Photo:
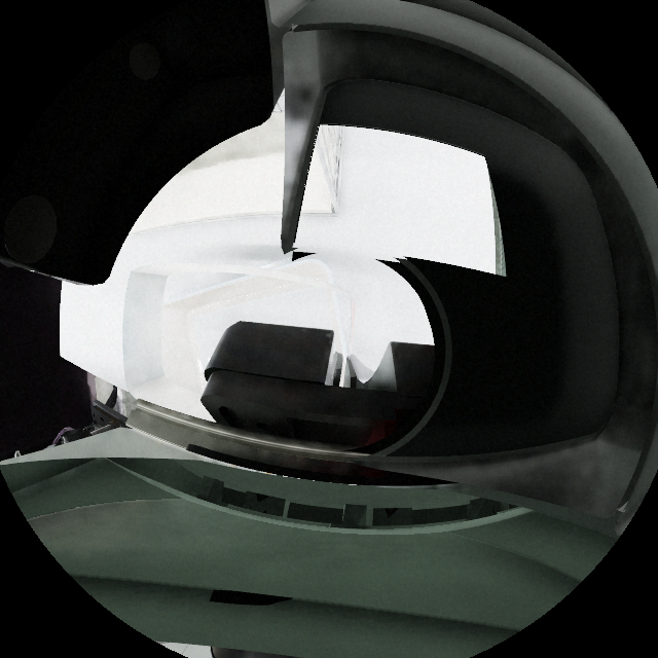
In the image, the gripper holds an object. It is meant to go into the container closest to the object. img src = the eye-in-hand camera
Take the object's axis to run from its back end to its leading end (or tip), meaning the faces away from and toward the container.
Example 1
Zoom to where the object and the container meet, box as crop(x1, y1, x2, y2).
crop(180, 130, 560, 510)
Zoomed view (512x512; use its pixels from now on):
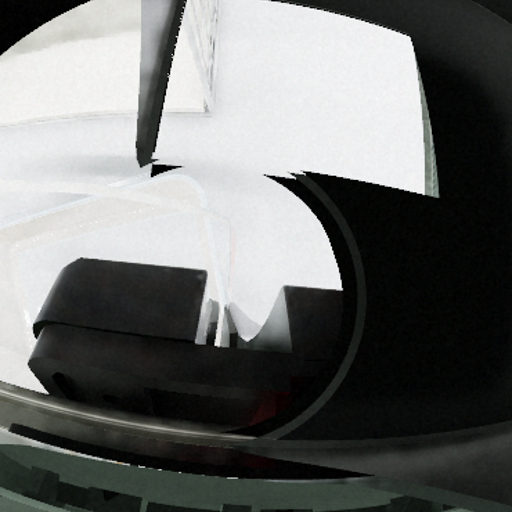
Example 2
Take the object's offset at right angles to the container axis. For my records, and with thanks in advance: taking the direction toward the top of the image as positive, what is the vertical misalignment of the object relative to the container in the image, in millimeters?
+6 mm
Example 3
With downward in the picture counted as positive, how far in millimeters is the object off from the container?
-6 mm
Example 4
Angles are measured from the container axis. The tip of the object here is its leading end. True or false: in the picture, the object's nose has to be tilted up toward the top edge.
False
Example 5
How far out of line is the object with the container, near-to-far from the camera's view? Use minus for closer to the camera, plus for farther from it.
-11 mm
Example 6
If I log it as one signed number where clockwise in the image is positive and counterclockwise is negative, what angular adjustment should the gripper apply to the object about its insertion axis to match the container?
-19°
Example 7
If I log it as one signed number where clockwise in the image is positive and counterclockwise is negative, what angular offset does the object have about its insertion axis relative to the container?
19°
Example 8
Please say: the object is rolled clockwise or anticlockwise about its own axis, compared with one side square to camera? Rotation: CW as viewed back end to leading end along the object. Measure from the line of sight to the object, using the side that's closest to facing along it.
Clockwise
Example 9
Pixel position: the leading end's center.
[78, 287]
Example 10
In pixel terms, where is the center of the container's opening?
[70, 299]
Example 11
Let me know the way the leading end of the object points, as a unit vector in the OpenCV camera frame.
[0.13, -0.09, 0.99]
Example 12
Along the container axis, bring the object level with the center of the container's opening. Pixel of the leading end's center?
[82, 286]
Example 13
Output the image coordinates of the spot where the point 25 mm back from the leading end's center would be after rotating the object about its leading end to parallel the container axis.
[57, 291]
